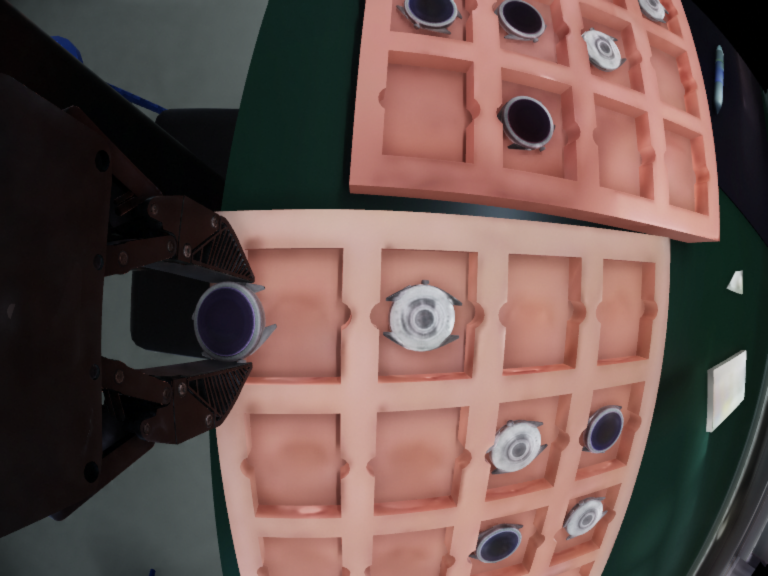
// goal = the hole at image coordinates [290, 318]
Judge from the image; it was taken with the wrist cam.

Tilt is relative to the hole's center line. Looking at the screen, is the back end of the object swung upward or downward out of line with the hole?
upward
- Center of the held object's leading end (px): (233, 322)
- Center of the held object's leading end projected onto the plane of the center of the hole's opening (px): (241, 317)
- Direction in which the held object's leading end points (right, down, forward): [0.11, 0.11, 0.99]

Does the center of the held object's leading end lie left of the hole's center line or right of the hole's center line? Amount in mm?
Left, 29.4 mm

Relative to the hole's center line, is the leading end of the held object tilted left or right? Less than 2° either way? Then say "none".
Right

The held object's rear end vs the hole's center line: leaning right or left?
Left
